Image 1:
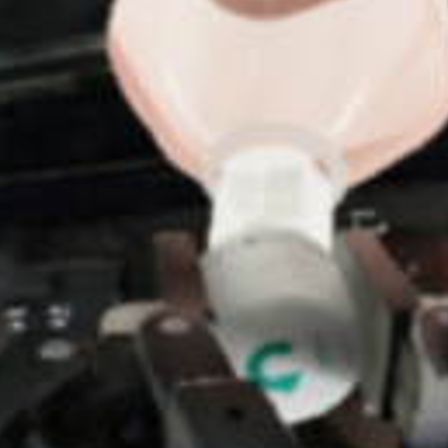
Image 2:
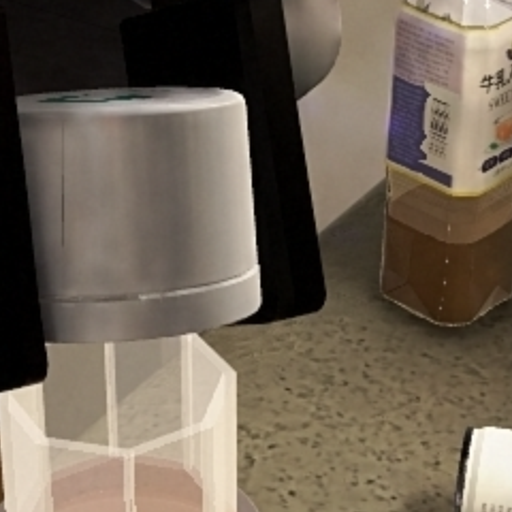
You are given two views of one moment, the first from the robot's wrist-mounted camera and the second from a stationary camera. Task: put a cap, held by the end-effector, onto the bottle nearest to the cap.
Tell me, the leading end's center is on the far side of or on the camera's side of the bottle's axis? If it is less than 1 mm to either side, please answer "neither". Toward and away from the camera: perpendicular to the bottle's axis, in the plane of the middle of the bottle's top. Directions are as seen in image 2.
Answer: neither
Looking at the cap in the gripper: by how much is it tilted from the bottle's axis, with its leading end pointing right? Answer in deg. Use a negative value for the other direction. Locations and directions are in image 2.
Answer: 2
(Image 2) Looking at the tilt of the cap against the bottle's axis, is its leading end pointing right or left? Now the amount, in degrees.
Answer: right, 2°
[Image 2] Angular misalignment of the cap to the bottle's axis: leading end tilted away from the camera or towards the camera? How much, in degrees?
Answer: towards, 22°
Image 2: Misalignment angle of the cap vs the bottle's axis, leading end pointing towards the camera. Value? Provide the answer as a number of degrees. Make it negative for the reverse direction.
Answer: 22
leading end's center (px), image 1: (263, 290)
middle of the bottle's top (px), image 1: (266, 254)
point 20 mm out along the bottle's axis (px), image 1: (261, 333)
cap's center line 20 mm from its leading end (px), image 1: (282, 353)
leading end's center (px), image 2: (113, 312)
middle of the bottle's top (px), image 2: (116, 382)
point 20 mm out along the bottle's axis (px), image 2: (112, 226)
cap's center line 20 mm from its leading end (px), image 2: (103, 126)
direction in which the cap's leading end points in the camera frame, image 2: [0.05, 0.99, 0.10]
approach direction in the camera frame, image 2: [-0.02, 0.89, 0.46]
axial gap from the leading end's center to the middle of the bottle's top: 9.4 mm
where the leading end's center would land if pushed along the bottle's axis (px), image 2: (115, 384)
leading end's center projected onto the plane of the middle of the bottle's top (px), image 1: (265, 255)
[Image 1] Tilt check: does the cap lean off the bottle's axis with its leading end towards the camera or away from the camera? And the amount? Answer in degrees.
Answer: away, 19°
